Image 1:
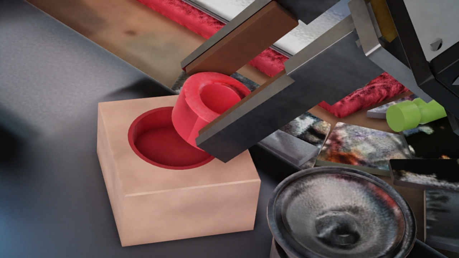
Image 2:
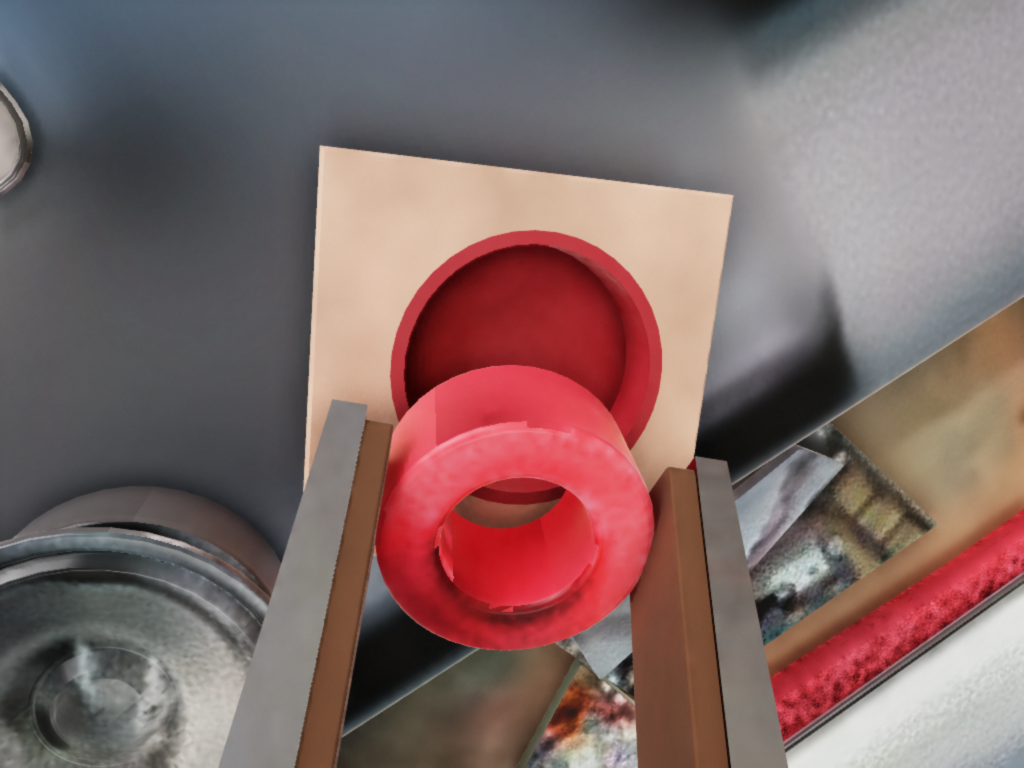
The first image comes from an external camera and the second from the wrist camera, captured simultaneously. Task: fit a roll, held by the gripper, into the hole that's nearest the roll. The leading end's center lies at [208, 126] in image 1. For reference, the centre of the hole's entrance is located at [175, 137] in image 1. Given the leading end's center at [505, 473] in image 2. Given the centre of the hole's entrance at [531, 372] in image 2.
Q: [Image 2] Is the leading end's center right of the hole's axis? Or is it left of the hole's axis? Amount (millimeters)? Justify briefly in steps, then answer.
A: Leading end at [505, 473], hole at [531, 372]
Gap along the axis ≈ 7.6 mm
Pushed straight in, it lands at [493, 455]
Its miss has a component of 37.9 px left
Scale that way ≈ 7.19 px/mm
Offset = 37.9 / 7.19 = 5.3 mm
Final answer: Left, 5.3 mm

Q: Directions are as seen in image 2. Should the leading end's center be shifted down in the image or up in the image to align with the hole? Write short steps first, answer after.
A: Leading end at [505, 473], hole at [531, 372]
Gap along the axis ≈ 7.6 mm
Pushed straight in, it lands at [493, 455]
Its miss has a component of 80.6 px down in the image
Scale that way ≈ 7.12 px/mm
Offset = 80.6 / 7.12 = 11.3 mm
Final answer: Up

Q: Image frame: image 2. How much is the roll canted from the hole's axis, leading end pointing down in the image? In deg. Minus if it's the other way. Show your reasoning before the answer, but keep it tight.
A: Leading end at [505, 473]
10 mm back along its center line: [513, 519]
If it were straight, that would be at [523, 501]
The difference has a component of 17.7 px down in the image
At about 8.15 px/mm, that's 17.7 / 8.15 = 2.2 mm
Its back end leans asin(2.2 / 10) = 13° that way, so its leading end points up in the image
Final answer: -13

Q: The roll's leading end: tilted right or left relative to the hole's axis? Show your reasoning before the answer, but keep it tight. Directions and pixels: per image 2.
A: Leading end at [505, 473]
10 mm back along its center line: [513, 519]
If it were straight, that would be at [523, 501]
The difference has a component of 9.6 px left
At about 8.48 px/mm, that's 9.6 / 8.48 = 1.1 mm
Its back end leans asin(1.1 / 10) = 6° that way, so its leading end points right
Final answer: Right
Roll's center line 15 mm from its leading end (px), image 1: [221, 99]
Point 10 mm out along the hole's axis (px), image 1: [177, 117]
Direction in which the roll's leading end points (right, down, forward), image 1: [-0.33, 0.69, 0.64]
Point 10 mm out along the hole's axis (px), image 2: [551, 388]
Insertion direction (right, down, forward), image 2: [-0.22, -0.21, 0.95]
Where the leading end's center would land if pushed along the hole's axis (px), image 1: [207, 140]

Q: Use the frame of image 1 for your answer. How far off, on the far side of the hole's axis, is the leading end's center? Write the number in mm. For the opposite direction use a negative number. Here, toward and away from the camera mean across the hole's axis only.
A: -0.4
